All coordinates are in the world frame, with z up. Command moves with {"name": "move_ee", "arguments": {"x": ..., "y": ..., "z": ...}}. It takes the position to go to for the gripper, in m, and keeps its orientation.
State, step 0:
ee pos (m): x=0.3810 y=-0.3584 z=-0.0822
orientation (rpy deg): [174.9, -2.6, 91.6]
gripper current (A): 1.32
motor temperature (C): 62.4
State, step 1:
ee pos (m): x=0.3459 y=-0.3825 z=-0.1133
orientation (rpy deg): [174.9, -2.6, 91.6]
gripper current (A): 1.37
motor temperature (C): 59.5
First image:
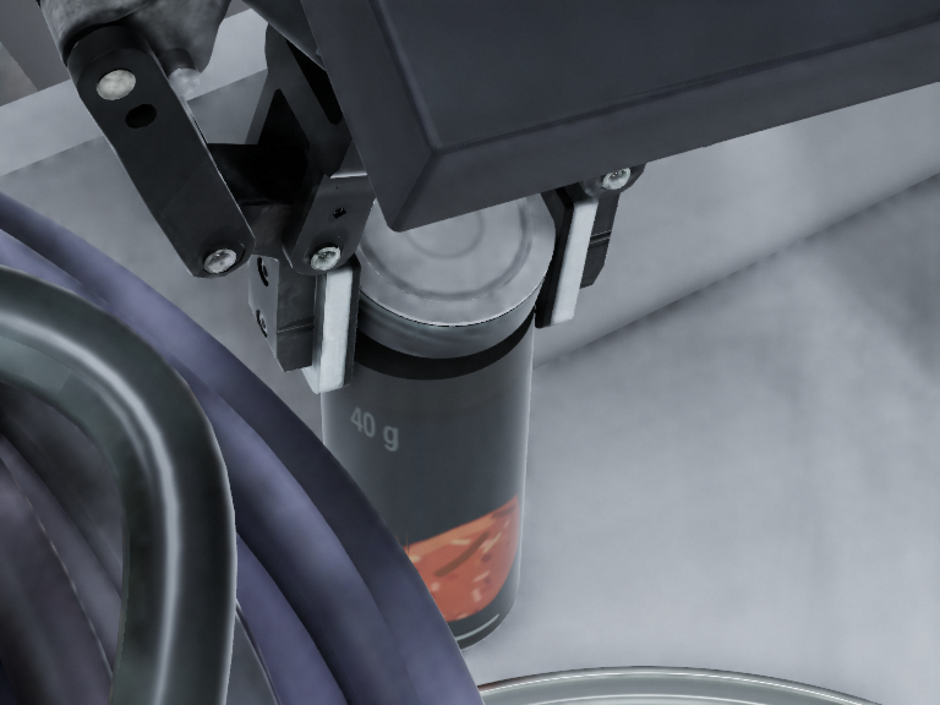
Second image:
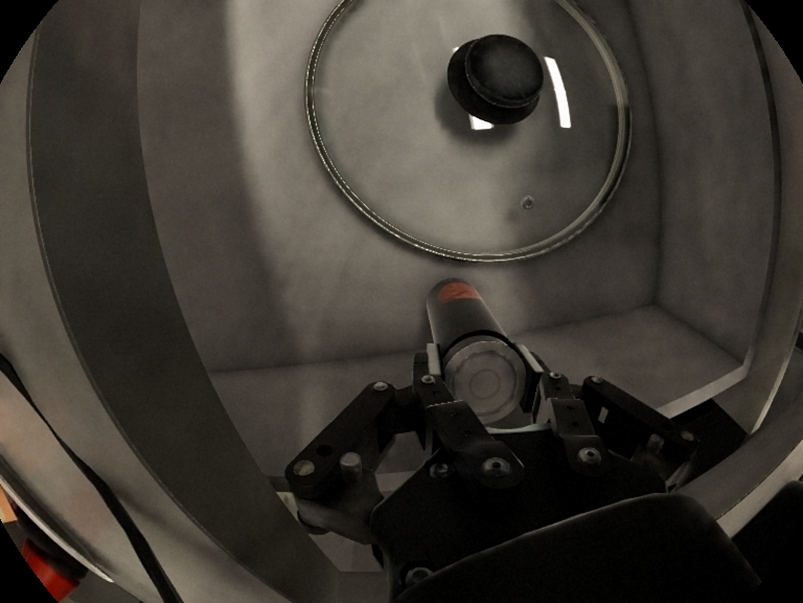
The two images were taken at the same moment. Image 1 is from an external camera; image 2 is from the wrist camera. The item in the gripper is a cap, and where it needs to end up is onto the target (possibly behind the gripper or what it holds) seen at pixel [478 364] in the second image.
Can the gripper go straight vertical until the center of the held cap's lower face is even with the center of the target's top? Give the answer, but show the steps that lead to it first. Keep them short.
Now at x=0.3459 y=-0.3825 z=-0.1133
Move by x=0.0000 y=0.0000 z=-0.0086
x: 0.3459 + 0.0000 = 0.3459
y: -0.3825 + 0.0000 = -0.3825
z: -0.1133 - 0.0086 = -0.1219
Final answer: {"name": "move_ee", "arguments": {"x": 0.3459, "y": -0.3825, "z": -0.1219}}
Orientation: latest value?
[174.9, -2.6, 91.6]
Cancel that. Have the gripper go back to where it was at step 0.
{"name": "move_ee", "arguments": {"x": 0.3810, "y": -0.3584, "z": -0.0822}}
